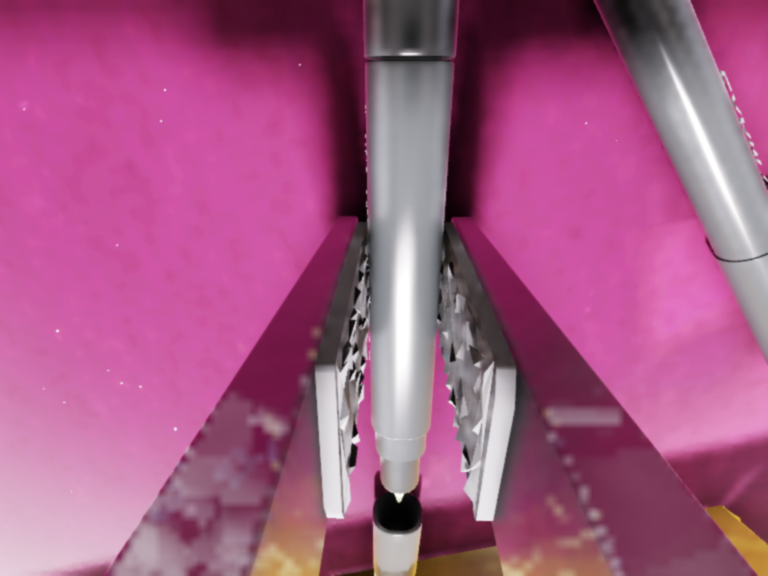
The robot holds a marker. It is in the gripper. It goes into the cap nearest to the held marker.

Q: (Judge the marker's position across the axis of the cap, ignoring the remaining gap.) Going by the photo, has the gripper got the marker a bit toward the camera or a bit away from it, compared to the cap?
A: A bit away from the camera, 2.3 mm.
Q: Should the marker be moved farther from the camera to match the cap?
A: No
